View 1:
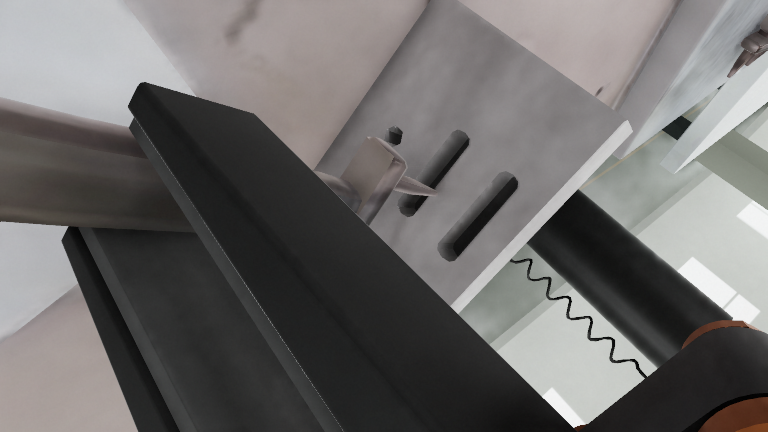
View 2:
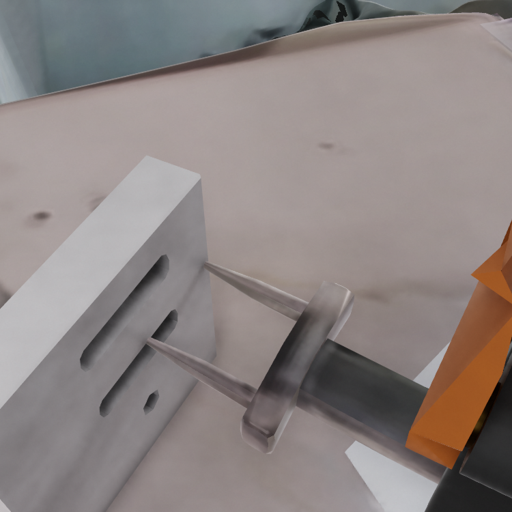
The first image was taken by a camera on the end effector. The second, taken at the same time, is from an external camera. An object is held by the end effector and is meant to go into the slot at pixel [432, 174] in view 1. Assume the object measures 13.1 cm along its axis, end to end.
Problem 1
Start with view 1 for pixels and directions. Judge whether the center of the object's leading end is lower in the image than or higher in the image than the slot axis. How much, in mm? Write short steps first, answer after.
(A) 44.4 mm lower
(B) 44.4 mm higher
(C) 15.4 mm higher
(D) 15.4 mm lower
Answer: Leading end at (410, 224), slot at (432, 174)
Gap along the axis ≈ 0.3 mm
Pushed straight in, it lands at (411, 224)
Its miss has a component of 52.5 px toward the bottom of the picture
Scale that way ≈ 3.4 px/mm
Offset = 52.5 / 3.4 = 15.4 mm
=> D

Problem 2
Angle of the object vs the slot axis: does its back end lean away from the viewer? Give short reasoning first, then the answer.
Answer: If it were straight, the object would be seen about 30° from end-on
It's seen about 33° from end-on
Its back end leans 33 - 30 = 3° away from the viewer, so its leading end points toward the viewer
=> Yes

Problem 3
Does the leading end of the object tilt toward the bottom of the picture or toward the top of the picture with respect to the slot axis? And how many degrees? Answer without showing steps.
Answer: Down, 2 degrees

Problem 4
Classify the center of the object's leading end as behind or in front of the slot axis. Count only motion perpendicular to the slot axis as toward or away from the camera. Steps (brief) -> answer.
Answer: View 1: leading end at (410, 224), slot at (432, 174)
View 2: leading end at (177, 300), slot at (140, 361)
Let g be the gap along the axis, d the offset away from view 1's camera, and s the offset downward in view 1
s ≈ 15.5 mm
In view 1 it looks 2.3 mm out along the axis: 0.47 g + 0.88 d - 0.11 s = 2.3
In view 2 it looks 1.0 mm out along the axis: 0.91 g + 0.41 d - 0.06 s = 1.0
Solving: g = 0.1 mm, d = 4.5 mm
=> Behind
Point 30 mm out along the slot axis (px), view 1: (374, 159)
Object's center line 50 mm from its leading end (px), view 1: (281, 205)
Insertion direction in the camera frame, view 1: [0.54, 0.05, 0.84]
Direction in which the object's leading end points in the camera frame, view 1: [0.59, 0.10, 0.80]
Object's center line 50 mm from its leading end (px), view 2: (386, 406)
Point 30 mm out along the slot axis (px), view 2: (259, 423)
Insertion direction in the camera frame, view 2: [-0.82, -0.40, 0.40]
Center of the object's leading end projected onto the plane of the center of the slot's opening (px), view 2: (176, 300)
